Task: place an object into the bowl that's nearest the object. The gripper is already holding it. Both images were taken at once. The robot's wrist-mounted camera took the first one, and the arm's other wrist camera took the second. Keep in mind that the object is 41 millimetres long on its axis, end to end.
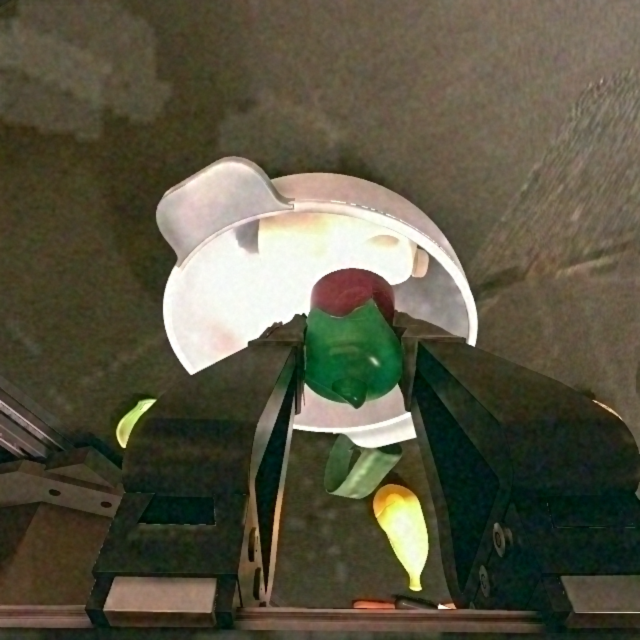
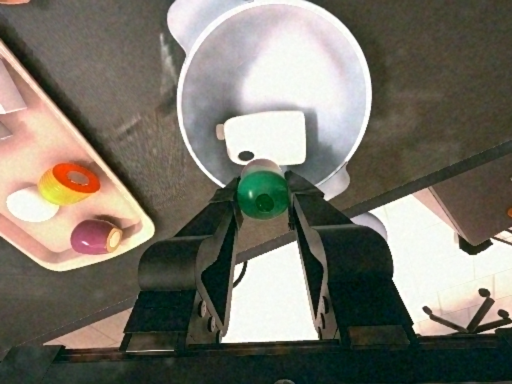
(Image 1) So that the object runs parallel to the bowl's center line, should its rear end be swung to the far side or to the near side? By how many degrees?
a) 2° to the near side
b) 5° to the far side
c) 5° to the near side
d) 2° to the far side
c
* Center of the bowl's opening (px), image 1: [317, 342]
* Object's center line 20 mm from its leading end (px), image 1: [351, 345]
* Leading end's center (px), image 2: [261, 177]
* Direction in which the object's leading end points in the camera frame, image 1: [0.06, -0.74, 0.67]
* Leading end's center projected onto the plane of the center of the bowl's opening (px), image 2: [260, 169]
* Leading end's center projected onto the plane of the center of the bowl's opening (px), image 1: [352, 274]
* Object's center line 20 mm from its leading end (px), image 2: [262, 190]
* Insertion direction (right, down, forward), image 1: [0.06, -0.68, 0.73]
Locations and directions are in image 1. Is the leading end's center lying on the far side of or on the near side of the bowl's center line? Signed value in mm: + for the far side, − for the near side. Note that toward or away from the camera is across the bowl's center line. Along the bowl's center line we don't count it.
-34.2
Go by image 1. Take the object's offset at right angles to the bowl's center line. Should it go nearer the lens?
No
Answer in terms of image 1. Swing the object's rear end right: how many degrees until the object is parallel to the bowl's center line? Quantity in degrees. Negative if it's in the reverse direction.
-1
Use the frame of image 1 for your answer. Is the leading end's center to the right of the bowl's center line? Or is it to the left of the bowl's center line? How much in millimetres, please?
11.2 mm right
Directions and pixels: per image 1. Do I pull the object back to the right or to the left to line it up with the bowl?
left
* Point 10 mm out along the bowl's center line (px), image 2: [276, 123]
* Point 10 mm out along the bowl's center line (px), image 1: [315, 361]
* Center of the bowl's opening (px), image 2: [274, 119]
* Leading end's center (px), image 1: [352, 297]
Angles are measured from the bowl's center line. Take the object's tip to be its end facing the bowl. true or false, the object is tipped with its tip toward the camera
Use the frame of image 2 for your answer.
false
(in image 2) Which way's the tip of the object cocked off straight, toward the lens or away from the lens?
Away
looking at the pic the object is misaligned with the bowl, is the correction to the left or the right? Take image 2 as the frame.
to the right
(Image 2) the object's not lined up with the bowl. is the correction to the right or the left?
to the right
